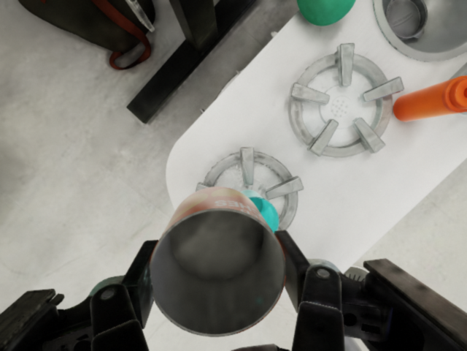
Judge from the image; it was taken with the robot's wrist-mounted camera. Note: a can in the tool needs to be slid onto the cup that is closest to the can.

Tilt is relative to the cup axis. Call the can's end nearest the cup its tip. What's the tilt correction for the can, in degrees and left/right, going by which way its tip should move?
3° right
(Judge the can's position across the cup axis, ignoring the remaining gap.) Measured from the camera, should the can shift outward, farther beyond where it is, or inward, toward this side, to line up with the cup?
Outward
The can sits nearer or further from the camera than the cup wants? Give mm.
Nearer, 16 mm.
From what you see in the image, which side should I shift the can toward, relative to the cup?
The right
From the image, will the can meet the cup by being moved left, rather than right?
No
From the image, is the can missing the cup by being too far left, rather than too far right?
Yes
